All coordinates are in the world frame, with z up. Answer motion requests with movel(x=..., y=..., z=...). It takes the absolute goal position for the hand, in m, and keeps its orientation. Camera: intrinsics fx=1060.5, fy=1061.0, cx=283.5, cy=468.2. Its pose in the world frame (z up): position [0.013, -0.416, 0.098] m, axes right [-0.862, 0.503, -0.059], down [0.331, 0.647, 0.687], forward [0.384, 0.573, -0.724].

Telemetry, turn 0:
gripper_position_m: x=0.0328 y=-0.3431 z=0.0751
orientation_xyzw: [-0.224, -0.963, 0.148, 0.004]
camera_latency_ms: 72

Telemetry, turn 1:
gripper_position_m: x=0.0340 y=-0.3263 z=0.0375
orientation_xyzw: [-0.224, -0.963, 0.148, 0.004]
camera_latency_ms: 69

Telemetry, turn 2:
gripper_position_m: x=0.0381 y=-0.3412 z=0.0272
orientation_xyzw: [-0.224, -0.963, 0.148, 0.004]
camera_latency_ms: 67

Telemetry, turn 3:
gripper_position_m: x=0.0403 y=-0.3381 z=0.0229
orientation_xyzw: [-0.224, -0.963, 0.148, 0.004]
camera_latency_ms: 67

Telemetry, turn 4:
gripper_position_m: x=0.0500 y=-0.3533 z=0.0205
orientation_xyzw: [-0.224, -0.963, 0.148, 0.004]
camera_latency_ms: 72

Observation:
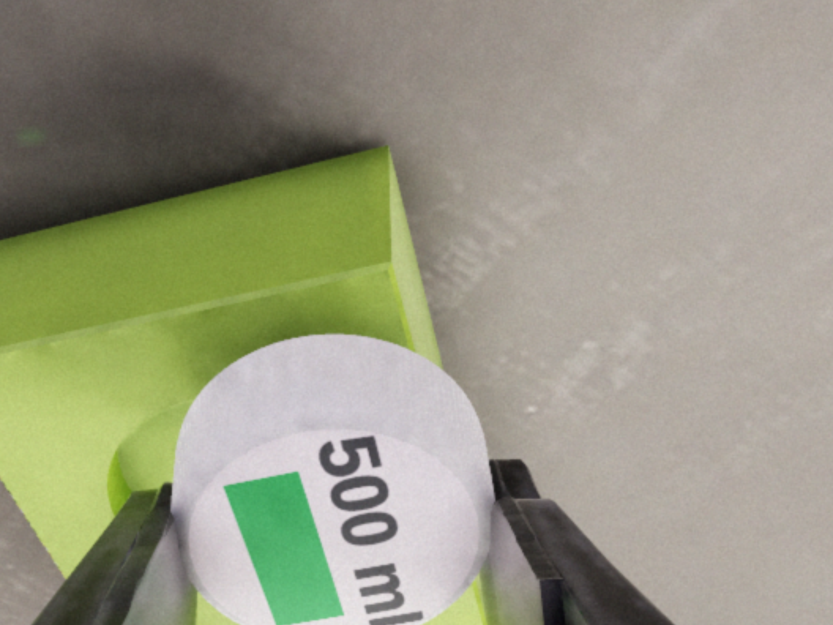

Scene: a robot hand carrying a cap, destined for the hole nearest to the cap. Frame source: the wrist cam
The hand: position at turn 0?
x=0.0328 y=-0.3431 z=0.0751

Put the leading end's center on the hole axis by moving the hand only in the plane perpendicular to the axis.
movel(x=0.0695, y=-0.3413, z=0.0205)
